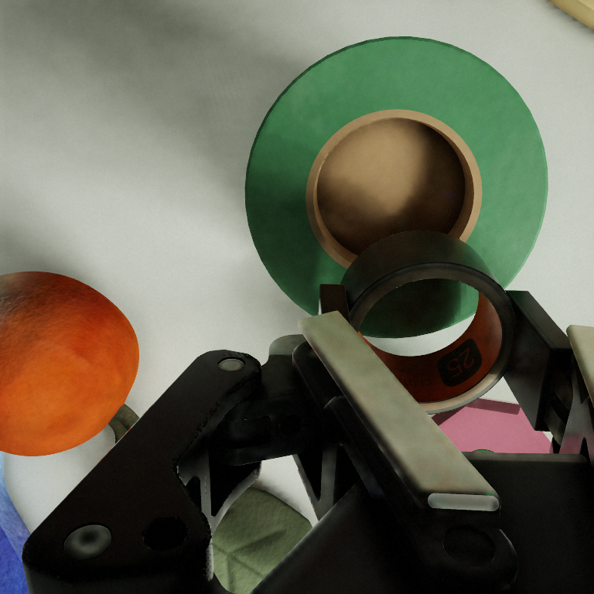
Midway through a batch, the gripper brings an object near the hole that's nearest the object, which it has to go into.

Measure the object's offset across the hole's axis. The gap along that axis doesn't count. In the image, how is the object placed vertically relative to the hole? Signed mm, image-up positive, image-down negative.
-29.8 mm

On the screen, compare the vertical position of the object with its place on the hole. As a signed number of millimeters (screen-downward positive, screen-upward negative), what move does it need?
-29.8 mm

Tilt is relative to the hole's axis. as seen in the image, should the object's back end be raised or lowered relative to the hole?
it should be raised.

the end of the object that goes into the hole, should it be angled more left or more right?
right

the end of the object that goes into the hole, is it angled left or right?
left

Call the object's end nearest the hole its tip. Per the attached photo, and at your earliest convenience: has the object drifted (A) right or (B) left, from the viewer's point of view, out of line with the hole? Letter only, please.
A
